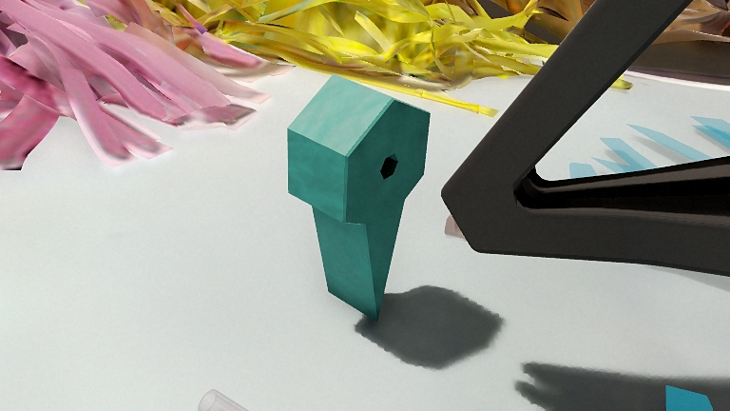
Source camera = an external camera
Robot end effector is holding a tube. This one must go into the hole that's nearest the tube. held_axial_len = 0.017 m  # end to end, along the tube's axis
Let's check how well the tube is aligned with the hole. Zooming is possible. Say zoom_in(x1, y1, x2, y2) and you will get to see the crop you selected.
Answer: zoom_in(340, 110, 490, 260)
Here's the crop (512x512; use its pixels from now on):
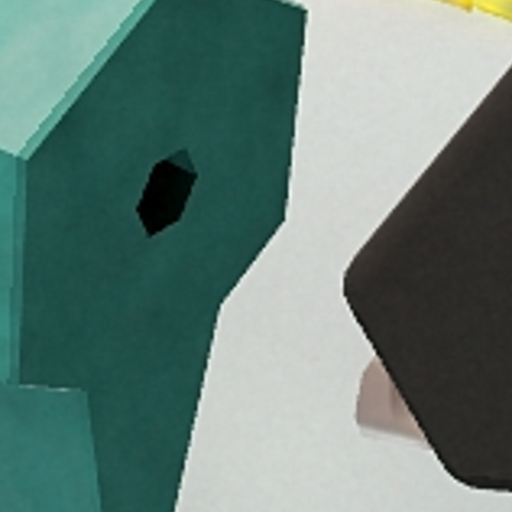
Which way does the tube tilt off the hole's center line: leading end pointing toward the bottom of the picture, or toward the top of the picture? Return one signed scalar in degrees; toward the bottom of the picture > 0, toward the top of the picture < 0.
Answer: 15
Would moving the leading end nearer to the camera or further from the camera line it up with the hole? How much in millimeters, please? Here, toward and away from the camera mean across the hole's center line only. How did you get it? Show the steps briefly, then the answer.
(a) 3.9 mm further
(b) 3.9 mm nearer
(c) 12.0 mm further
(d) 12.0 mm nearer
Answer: Leading end at (369, 394), hole at (167, 192)
Gap along the axis ≈ 16.3 mm
Pushed straight in, it lands at (156, 288)
Its miss has a component of 32.0 px further from the camera
Scale that way ≈ 8.3 px/mm
Offset = 32.0 / 8.3 = 3.9 mm
So: b
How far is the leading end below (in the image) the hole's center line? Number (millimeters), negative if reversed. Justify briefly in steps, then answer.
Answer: Leading end at (369, 394), hole at (167, 192)
Gap along the axis ≈ 16.3 mm
Pushed straight in, it lands at (156, 288)
Its miss has a component of 90.8 px toward the bottom of the picture
Scale that way ≈ 16.26 px/mm
Offset = 90.8 / 16.26 = 5.6 mm
So: 5.6
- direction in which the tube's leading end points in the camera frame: [-0.90, -0.17, 0.41]
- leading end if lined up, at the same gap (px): (385, 295)
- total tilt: 16 degrees
